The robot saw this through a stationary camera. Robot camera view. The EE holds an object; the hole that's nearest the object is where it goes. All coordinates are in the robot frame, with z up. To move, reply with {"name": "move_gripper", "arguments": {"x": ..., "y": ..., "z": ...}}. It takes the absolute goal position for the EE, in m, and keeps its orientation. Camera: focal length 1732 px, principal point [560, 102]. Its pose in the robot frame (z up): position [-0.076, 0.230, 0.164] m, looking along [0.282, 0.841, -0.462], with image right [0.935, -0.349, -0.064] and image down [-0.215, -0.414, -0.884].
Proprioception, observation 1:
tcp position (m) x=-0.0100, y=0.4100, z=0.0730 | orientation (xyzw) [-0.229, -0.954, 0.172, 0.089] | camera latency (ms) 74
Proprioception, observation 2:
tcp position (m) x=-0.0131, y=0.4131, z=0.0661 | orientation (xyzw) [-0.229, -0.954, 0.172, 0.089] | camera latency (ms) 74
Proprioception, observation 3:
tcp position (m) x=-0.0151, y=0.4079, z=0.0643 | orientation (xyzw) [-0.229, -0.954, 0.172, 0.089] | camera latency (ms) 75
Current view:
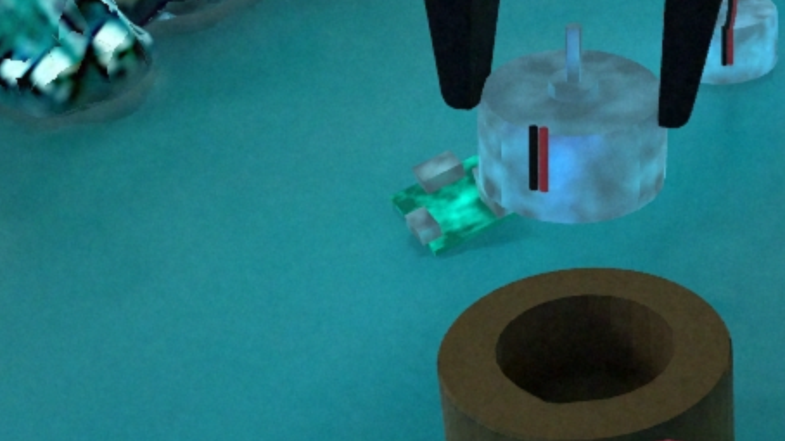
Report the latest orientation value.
[-0.229, -0.954, 0.172, 0.089]
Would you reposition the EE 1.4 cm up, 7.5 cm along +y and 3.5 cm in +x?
{"name": "move_gripper", "arguments": {"x": 0.0199, "y": 0.4829, "z": 0.0783}}
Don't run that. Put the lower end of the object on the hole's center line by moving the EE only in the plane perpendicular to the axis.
{"name": "move_gripper", "arguments": {"x": -0.0150, "y": 0.4082, "z": 0.0643}}
